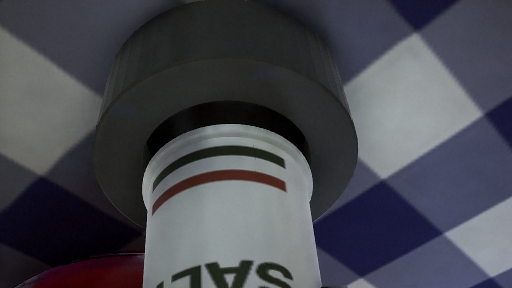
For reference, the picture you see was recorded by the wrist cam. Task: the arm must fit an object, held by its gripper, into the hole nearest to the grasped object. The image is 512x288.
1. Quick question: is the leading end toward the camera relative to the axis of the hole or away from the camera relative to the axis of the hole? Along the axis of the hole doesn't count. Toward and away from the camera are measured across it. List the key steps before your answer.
Leading end at (228, 185), hole at (227, 167)
Gap along the axis ≈ 4.2 mm
Pushed straight in, it lands at (227, 174)
Its miss has a component of 7.0 px away from the camera
Scale that way ≈ 2.59 px/mm
Offset = 7.0 / 2.59 = 2.7 mm
=> away
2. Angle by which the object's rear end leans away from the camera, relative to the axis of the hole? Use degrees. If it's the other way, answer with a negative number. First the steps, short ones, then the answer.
Leading end at (228, 185)
20 mm back along its center line: (230, 244)
If it were straight, that would be at (229, 245)
The difference has a component of 0.5 px toward the camera
At about 2.55 px/mm, that's 0.5 / 2.55 = 0.2 mm
Its rear end leans asin(0.2 / 20) = 1° that way, so its leading end points away from the camera
=> -1
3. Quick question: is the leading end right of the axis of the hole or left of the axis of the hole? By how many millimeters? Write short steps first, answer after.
Leading end at (228, 185), hole at (227, 167)
Gap along the axis ≈ 4.2 mm
Pushed straight in, it lands at (227, 174)
Its miss has a component of 0.4 px right
Scale that way ≈ 3.66 px/mm
Offset = 0.4 / 3.66 = 0.1 mm
=> right, 0.1 mm
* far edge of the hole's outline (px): (228, 222)
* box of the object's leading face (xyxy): [143, 120, 310, 239]
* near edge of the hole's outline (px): (225, 100)
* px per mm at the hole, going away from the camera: 2.6
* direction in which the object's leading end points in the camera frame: [-0.07, -0.66, 0.75]
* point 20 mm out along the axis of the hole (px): (228, 224)
